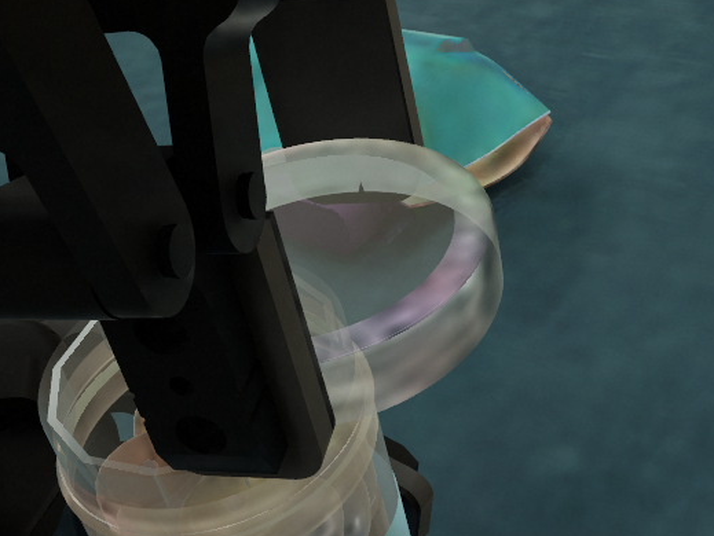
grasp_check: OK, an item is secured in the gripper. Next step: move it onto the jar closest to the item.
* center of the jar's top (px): (190,360)
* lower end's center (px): (318,298)
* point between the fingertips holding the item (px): (312,291)
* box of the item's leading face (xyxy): [139, 191, 503, 431]
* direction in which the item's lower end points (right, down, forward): [0.21, 0.78, 0.59]
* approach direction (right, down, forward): [0.22, 0.77, 0.60]
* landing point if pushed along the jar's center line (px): (334,355)
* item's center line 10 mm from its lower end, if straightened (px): (302,245)

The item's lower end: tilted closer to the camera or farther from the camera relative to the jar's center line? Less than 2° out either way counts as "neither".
neither

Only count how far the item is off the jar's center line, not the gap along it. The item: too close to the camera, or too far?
Too close

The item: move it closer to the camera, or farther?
Farther
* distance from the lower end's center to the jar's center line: 24.3 mm
